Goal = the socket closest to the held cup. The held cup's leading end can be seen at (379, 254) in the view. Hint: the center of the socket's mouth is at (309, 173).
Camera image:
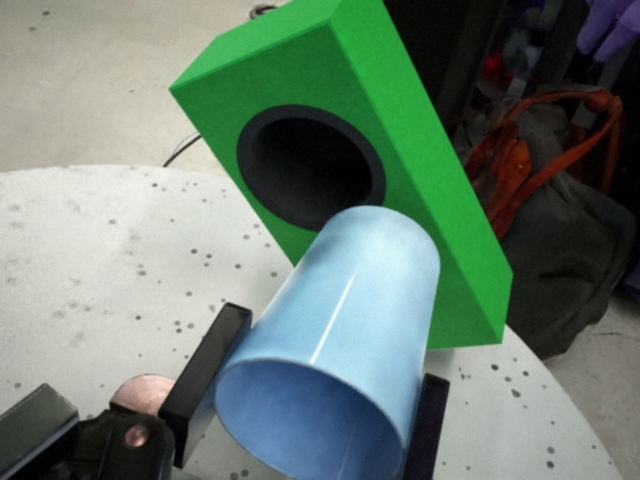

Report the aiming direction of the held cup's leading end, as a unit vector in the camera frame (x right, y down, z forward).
[0.33, -0.61, 0.73]

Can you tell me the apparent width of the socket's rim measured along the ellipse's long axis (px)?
130 px

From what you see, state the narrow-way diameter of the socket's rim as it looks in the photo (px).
96 px

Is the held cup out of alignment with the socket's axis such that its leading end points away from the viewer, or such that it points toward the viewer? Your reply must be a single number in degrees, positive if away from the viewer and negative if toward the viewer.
4

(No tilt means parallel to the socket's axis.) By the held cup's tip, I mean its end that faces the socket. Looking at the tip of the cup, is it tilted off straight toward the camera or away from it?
Away

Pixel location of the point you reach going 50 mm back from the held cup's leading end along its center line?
(327, 378)

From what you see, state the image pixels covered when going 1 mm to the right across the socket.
2.9

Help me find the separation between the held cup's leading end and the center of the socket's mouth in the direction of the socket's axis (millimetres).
27 mm

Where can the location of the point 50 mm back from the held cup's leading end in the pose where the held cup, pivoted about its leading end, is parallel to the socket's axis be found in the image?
(330, 387)

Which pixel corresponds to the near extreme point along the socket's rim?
(327, 124)

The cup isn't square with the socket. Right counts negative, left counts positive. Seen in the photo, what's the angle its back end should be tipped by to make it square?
-2°

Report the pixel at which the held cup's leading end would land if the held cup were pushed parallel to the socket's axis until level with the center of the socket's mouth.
(399, 200)
